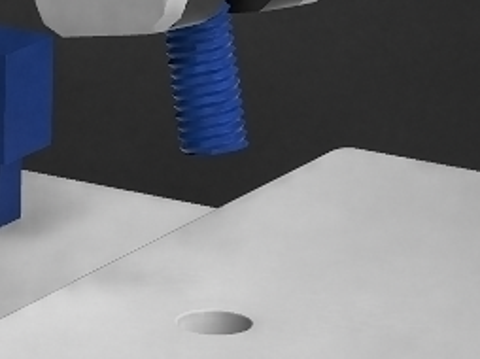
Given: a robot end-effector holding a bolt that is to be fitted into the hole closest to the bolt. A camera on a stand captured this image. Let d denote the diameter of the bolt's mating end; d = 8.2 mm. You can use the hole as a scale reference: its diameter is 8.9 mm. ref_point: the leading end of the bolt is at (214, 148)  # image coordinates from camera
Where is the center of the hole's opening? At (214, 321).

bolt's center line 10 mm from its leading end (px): (202, 66)
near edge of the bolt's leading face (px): (213, 154)
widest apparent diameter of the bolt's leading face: 69 px
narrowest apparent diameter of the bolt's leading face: 11 px
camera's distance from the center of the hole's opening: 52.8 cm
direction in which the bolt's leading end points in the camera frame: [0.14, 0.97, 0.18]
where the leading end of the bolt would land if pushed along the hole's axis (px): (208, 321)
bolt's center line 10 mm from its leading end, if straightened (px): (216, 67)
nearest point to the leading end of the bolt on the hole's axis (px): (219, 149)
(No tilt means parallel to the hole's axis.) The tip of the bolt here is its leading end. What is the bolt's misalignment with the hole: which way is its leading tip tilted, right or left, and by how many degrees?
Right, 9.5 degrees
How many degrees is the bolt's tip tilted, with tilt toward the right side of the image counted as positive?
9.5°
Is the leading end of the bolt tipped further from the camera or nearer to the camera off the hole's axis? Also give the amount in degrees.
nearer, 7.5°
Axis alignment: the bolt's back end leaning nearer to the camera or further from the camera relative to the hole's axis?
further
